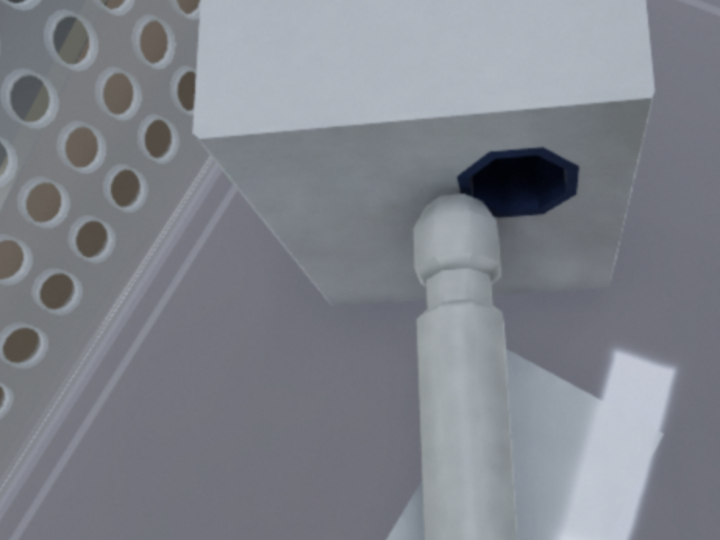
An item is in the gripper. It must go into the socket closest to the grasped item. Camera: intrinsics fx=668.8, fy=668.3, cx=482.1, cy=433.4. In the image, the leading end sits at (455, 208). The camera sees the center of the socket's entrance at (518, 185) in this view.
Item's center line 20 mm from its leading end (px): (462, 337)
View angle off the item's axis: 61°
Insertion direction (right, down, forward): [-0.03, -0.98, 0.20]
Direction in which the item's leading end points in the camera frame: [-0.05, -0.98, 0.19]
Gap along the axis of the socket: 2 mm
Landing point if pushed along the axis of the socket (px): (455, 197)
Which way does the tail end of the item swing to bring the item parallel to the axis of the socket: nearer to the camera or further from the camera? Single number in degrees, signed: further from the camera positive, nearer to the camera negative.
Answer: -1
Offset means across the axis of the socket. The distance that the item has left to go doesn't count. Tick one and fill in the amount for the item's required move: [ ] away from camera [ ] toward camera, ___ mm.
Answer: Toward camera, 2 mm
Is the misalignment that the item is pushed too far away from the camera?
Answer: Yes
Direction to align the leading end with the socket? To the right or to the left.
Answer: Right
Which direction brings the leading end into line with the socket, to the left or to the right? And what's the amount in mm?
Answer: 9 mm right
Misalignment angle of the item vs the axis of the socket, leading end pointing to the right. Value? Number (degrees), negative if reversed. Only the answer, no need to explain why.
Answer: -1
